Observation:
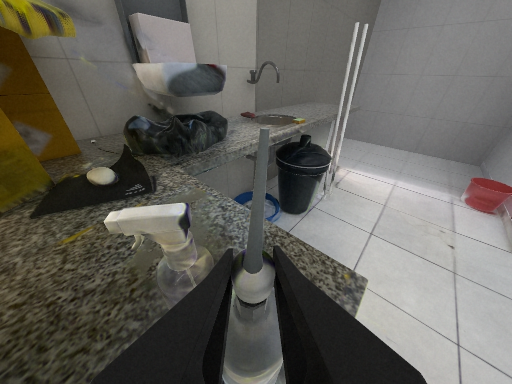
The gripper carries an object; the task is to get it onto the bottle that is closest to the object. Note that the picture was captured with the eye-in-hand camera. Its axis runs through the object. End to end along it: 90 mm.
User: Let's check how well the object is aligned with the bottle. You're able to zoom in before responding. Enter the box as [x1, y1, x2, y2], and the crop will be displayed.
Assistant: [150, 180, 340, 370]
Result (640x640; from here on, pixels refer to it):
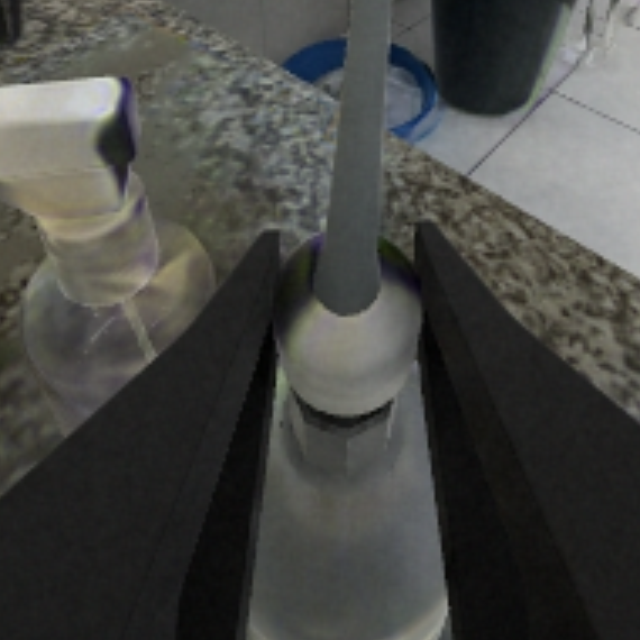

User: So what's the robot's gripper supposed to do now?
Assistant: Tilt the object's rear end 10.1° to the far side, pivoting on its leading end. Shift the object 5.0 mm to the near side. Then slide it straight on.
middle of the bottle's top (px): [344, 377]
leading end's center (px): [347, 338]
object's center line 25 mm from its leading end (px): [347, 277]
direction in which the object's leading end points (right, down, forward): [-0.01, 0.72, 0.69]
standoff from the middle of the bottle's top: 4.0 mm
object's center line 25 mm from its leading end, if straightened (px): [350, 251]
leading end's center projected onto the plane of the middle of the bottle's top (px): [346, 350]
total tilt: 10.1°
